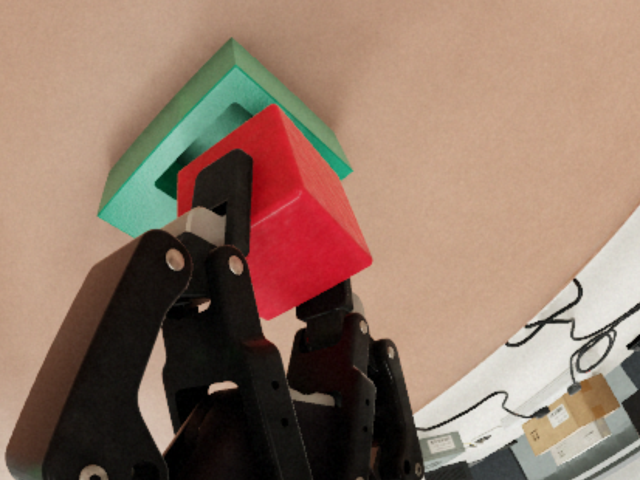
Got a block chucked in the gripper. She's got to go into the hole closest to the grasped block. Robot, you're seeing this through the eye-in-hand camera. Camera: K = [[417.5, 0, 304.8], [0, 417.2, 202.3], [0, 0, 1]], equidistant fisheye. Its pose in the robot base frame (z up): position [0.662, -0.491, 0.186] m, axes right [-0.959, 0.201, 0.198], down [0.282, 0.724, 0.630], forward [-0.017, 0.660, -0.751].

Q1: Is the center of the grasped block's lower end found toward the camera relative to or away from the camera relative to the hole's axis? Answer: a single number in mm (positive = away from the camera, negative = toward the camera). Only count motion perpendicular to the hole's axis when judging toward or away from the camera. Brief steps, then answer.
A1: Leading end at [260, 173], hole at [237, 178]
Gap along the axis ≈ 11.4 mm
Pushed straight in, it lands at [257, 158]
Its miss has a component of 17.3 px toward the camera
Scale that way ≈ 1.88 px/mm
Offset = 17.3 / 1.88 = 9.2 mm
So: -9.2
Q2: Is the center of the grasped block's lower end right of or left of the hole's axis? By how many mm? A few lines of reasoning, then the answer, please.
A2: Leading end at [260, 173], hole at [237, 178]
Gap along the axis ≈ 11.4 mm
Pushed straight in, it lands at [257, 158]
Its miss has a component of 23.0 px right
Scale that way ≈ 2.3 px/mm
Offset = 23.0 / 2.3 = 10.0 mm
So: 10.0 mm right
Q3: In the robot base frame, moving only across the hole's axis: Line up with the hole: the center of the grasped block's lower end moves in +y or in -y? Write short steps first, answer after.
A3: Move right ≈ -10.0 mm, along [-0.99, 0.16, 0.00]
Move away from the camera ≈ 9.2 mm, along [0.16, 0.99, 0.00]
y: -10.0 × 0.16 + 9.2 × 0.99 = 7.5 mm
So: +y
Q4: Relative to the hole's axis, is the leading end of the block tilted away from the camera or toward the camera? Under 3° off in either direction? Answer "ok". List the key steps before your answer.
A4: If it were straight, the block would be seen about 36° from end-on
It's seen about 40° from end-on
Its rear end leans 40 - 36 = 4° away from the camera, so its leading end points toward the camera
So: Toward
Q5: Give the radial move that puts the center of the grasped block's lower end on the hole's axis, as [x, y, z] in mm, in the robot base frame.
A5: [11.4, 7.4, 0.0]
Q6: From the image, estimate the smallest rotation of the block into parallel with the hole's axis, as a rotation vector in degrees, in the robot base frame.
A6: [4, 0, 0]
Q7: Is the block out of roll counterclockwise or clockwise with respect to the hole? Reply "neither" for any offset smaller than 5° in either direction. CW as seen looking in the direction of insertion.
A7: Clockwise
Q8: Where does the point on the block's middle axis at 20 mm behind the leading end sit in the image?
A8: [267, 207]
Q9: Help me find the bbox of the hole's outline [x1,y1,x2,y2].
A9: [151, 100, 321, 240]
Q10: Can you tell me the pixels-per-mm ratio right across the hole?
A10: 2.3
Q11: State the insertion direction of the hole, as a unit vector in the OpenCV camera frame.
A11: [-0.20, -0.63, 0.75]
